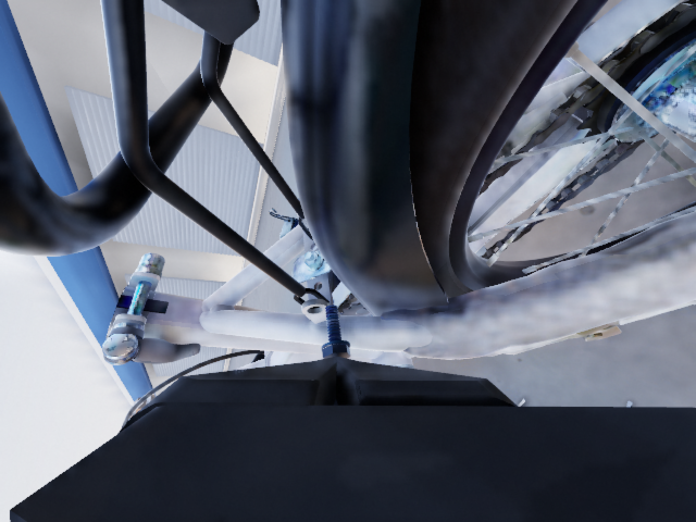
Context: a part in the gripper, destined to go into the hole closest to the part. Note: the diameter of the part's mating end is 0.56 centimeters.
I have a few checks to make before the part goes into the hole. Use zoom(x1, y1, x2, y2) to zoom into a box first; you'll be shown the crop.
zoom(290, 250, 410, 370)
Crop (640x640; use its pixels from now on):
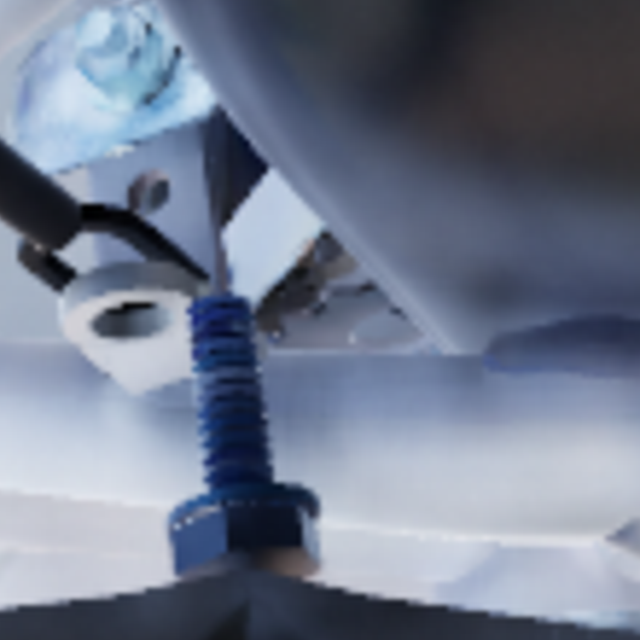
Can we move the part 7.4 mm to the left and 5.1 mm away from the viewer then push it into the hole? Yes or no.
Yes. It's already straight, so go ahead.
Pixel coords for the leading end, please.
(219, 309)
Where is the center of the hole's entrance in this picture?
(132, 321)
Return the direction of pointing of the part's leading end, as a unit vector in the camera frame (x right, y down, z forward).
[-0.14, -0.79, 0.60]
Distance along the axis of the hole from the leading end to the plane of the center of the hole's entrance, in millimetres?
2.3 mm
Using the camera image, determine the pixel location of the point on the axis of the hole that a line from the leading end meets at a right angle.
(134, 346)
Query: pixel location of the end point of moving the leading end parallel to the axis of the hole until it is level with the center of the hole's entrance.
(216, 285)
